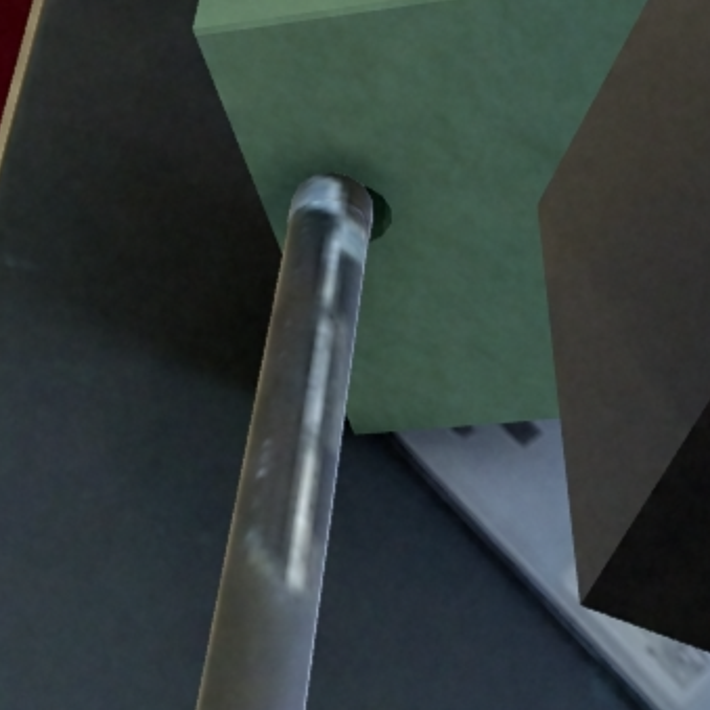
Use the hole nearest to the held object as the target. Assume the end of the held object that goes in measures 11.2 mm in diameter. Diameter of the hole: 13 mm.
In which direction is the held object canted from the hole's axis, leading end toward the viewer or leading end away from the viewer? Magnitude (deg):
Away, 10°

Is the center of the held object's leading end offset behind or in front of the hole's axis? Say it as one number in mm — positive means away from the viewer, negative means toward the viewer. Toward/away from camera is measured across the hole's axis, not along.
-5
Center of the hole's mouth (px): (345, 214)
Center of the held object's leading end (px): (333, 203)
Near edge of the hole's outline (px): (350, 181)
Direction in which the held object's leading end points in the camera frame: [0.12, -0.60, 0.79]
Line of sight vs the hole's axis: 46°
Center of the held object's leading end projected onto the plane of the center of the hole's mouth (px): (335, 185)
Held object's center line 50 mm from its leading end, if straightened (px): (293, 504)
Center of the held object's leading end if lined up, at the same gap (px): (343, 231)
